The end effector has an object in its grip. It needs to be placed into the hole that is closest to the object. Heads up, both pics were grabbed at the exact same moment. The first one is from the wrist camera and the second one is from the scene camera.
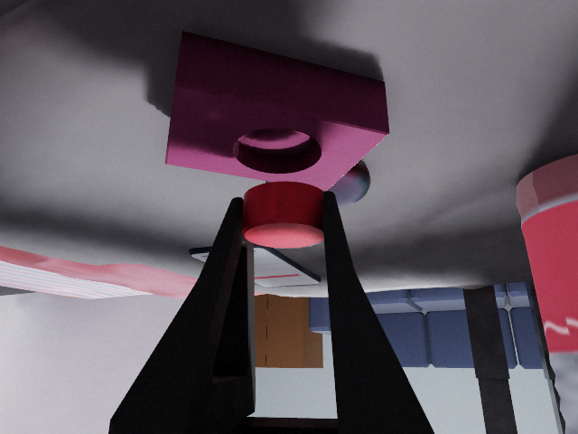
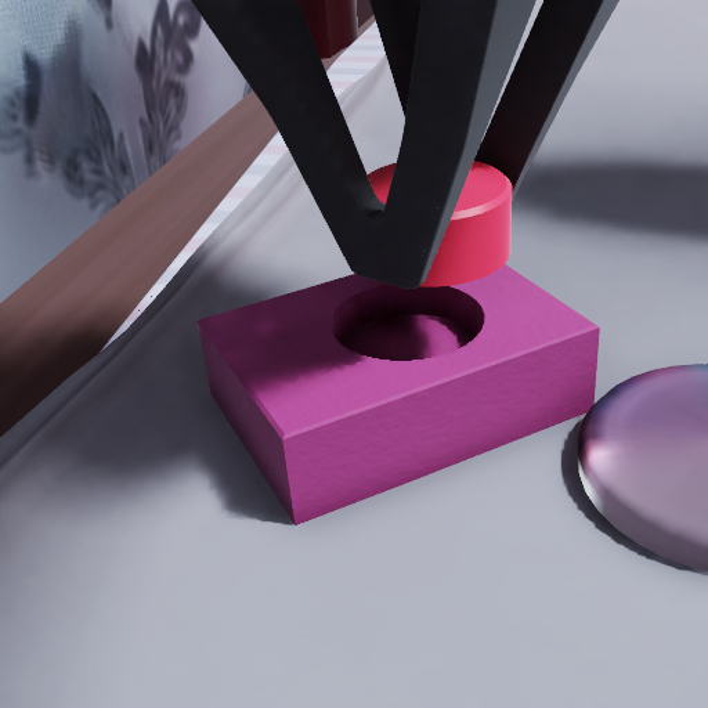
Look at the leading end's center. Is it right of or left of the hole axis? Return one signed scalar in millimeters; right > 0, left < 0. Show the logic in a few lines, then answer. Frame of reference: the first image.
Leading end at (285, 199), hole at (277, 153)
Gap along the axis ≈ 15.9 mm
Pushed straight in, it lands at (285, 160)
Its miss has a component of 8.6 px right
Scale that way ≈ 2.72 px/mm
Offset = 8.6 / 2.72 = 3.2 mm
Answer: 3.2

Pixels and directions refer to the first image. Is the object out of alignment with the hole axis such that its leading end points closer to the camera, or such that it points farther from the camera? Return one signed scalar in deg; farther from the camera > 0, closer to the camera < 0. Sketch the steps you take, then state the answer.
If it were straight, the object would be seen about 67° from end-on
It's seen about 67° from end-on
Its tail end leans 67 - 67 = 0°
Answer: 0

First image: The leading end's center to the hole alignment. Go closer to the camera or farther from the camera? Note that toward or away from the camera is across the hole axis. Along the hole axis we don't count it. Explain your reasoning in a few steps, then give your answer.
The first image: leading end at (285, 199), hole at (277, 153)
The second image: leading end at (433, 250), hole at (407, 318)
Let g be the gap along the axis, d the offset away from the first image's camera, and s the offset to the right in the first image
s ≈ 3.2 mm
In the first image it looks 16.3 mm out along the axis: 0.86 g + 0.5 d - 0.01 s = 16.3
In the second image it looks 13.0 mm out along the axis: 0.86 g - 0.35 d + 0.36 s = 13.0
Solving: g = 15.9 mm, d = 5.3 mm
Answer: closer
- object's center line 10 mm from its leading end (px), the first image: (285, 225)
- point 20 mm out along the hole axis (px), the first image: (276, 204)
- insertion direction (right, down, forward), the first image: [0.01, -0.93, 0.36]
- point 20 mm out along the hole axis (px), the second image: (402, 230)
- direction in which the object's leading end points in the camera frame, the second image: [0.07, 0.84, 0.53]
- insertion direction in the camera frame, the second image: [0.08, 0.84, 0.54]
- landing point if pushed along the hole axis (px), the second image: (436, 320)

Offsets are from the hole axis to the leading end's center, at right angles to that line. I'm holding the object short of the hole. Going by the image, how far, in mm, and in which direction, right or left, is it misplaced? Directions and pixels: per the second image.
6.0 mm, right

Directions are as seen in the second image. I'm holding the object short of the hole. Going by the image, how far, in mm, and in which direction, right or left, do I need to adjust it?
6.0 mm, left
